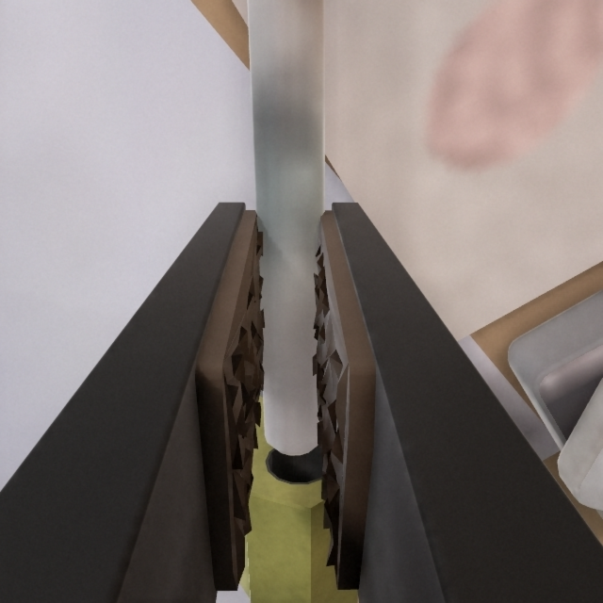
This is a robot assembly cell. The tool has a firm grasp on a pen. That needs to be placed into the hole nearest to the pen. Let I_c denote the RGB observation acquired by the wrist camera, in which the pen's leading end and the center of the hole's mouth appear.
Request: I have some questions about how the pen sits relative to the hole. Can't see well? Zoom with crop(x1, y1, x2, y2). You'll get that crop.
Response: crop(60, 210, 380, 530)
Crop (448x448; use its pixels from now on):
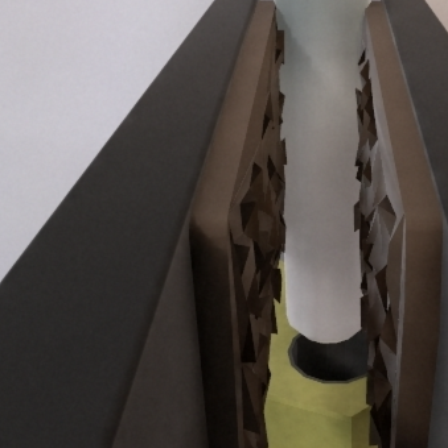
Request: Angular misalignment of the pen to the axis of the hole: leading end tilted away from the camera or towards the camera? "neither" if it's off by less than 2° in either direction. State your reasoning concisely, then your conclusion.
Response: If it were straight, the pen would be seen about 53° from end-on
It's seen about 57° from end-on
Its rear end leans 57 - 53 = 4° away from the camera, so its leading end points towards the camera
Answer: Towards
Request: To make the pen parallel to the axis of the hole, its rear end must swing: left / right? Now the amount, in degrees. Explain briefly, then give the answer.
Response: Leading end at [329, 328]
30 mm back along its center line: [324, 90]
If it were straight, that would be at [326, 96]
The difference has a component of 1.9 px left
At about 9.24 px/mm, that's 1.9 / 9.24 = 0.2 mm
Its rear end leans asin(0.2 / 30) = 0° that way
Answer: 0°
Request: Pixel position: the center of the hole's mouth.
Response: [335, 350]
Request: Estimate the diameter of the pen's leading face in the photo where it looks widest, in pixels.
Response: 76 px
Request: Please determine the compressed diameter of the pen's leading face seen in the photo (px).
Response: 42 px
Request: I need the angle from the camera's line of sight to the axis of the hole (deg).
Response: 51°
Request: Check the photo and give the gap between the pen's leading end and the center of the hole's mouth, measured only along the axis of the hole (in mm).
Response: 3.5 mm
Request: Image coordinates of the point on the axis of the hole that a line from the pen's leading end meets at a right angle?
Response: [335, 327]
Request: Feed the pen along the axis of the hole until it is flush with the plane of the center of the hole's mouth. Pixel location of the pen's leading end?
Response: [329, 351]
